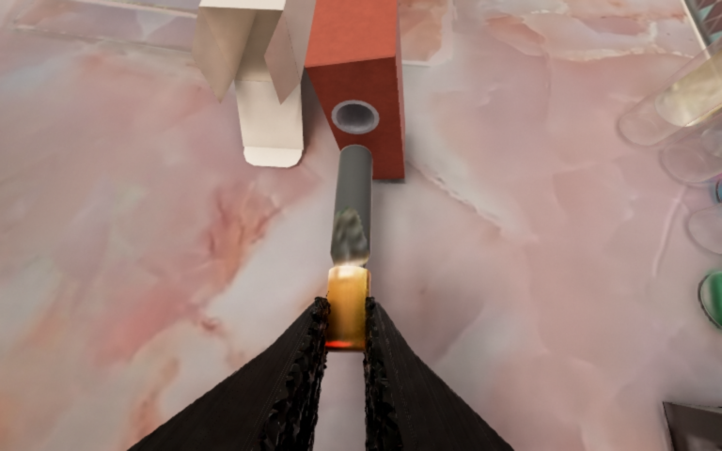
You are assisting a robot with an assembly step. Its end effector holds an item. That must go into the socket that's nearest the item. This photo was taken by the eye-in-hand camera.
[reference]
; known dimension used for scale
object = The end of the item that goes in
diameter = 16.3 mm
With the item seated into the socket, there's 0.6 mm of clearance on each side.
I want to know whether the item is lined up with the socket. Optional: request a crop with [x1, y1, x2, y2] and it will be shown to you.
[250, 70, 470, 290]
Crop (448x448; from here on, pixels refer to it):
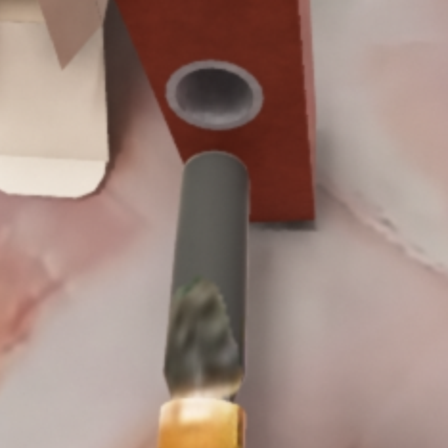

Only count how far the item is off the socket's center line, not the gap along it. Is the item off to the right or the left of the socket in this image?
The right

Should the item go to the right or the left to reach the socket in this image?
The left

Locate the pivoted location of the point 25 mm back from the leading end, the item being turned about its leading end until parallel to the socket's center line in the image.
(207, 268)

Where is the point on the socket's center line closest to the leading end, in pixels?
(210, 138)

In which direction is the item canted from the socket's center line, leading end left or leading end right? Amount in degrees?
left, 1 deg

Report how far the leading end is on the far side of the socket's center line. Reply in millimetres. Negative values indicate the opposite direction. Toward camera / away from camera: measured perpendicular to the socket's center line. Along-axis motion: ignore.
13.0

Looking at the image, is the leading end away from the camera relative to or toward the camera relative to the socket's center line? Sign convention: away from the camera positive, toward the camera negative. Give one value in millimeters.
13.0

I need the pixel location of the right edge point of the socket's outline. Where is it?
(253, 101)

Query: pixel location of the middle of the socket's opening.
(214, 97)

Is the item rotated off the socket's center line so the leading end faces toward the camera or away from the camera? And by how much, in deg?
away, 7 deg

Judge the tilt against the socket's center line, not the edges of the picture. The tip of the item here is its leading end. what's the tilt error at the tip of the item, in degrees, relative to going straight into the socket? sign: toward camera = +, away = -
-7°

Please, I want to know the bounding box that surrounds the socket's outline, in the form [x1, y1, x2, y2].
[175, 67, 253, 124]

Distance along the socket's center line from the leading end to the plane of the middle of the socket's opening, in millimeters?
11.1 mm

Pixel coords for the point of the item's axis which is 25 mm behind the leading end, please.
(210, 262)

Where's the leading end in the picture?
(215, 173)
